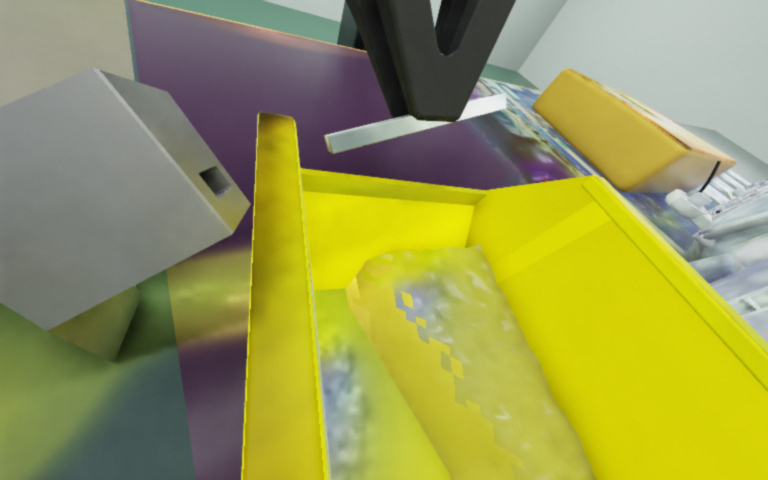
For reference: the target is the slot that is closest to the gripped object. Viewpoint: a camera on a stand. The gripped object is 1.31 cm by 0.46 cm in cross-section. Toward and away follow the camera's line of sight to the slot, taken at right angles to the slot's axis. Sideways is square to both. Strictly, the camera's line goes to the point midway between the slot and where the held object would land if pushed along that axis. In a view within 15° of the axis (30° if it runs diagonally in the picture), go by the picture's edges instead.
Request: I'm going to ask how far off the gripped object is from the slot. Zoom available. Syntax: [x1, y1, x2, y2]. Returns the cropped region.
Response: [140, 10, 440, 310]
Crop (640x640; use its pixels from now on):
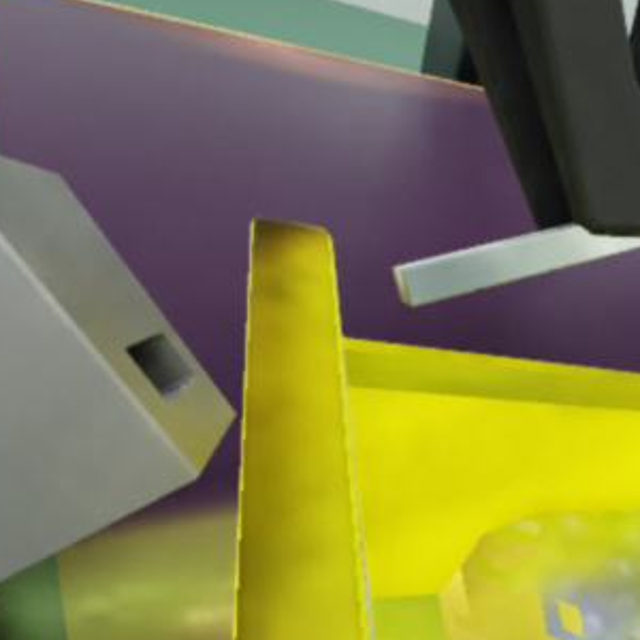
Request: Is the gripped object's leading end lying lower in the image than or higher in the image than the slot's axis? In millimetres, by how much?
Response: lower, 4.0 mm
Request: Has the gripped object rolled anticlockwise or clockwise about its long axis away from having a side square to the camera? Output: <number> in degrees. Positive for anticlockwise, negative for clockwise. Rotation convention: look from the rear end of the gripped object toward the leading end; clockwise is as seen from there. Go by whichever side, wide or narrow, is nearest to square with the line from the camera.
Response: 3
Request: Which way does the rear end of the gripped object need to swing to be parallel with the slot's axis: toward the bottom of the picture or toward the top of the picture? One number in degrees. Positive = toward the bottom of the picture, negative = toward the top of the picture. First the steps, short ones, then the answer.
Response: Leading end at (401, 285)
20 mm back along its center line: (540, 251)
If it were straight, that would be at (531, 220)
The difference has a component of 31.3 px toward the bottom of the picture
At about 7.81 px/mm, that's 31.3 / 7.81 = 4.0 mm
Its rear end leans asin(4.0 / 20) = 12° that way, so its leading end points toward the top of the picture
Answer: -12
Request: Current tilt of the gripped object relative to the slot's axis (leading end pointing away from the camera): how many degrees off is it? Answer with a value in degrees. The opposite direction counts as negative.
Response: -1
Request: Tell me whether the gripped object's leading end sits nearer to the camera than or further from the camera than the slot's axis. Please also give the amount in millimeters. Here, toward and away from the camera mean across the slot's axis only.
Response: further, 1.1 mm
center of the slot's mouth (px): (165, 365)
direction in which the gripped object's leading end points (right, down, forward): [-0.93, 0.32, -0.19]
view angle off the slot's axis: 73 deg
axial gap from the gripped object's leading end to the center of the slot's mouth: 30.5 mm
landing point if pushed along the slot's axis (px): (189, 392)
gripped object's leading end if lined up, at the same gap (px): (386, 255)
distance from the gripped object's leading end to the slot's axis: 4.2 mm
